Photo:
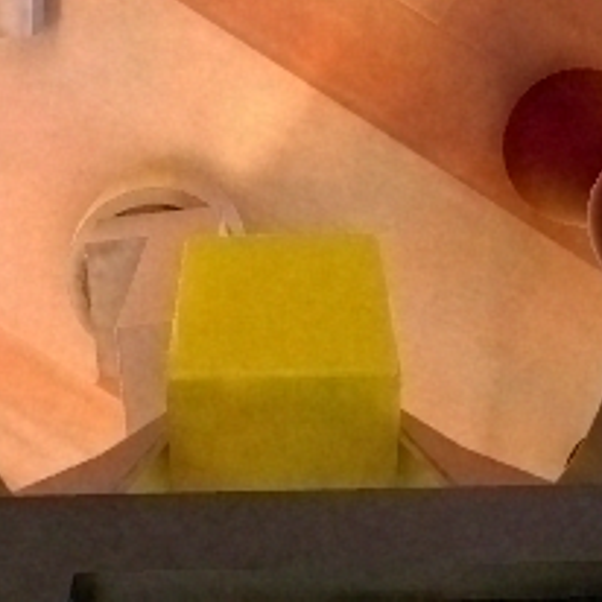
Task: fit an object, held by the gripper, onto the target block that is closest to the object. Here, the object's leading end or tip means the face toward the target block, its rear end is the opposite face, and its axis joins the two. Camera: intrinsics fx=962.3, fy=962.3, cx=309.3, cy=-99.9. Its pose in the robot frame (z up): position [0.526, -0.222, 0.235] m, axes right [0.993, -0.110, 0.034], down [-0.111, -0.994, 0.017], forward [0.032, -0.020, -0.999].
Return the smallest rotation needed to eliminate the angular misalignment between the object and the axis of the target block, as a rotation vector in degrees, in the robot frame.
[-16, 2, 0]

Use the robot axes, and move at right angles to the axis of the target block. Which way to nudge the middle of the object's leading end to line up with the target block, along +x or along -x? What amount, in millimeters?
-x, 20.4 mm

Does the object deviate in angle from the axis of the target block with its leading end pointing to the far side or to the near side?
Near side

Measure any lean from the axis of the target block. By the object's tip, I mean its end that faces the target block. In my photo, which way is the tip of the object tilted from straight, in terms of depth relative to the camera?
Toward the camera

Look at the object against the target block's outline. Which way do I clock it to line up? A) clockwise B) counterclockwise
B

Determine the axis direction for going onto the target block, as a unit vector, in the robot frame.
[0.00, 0.00, -1.00]

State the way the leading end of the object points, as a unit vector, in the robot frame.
[0.03, 0.27, -0.96]

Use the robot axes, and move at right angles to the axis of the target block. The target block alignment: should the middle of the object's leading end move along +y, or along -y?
-y

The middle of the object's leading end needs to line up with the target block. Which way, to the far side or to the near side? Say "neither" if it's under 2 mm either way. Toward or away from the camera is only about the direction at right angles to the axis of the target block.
Far side

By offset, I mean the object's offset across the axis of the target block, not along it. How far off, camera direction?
10.2 mm too close to the camera.

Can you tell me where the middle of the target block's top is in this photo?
(166, 407)

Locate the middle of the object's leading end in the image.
(283, 393)

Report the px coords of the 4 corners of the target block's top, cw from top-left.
(110, 326), (202, 315), (221, 487), (130, 499)

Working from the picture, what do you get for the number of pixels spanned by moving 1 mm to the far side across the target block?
5.9

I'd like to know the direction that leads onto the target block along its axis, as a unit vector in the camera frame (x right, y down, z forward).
[-0.03, -0.02, 1.00]

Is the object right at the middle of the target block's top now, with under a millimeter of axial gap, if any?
No

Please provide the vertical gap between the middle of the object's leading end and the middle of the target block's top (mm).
11.5 mm

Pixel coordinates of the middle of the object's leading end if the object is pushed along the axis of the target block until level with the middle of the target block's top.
(282, 357)
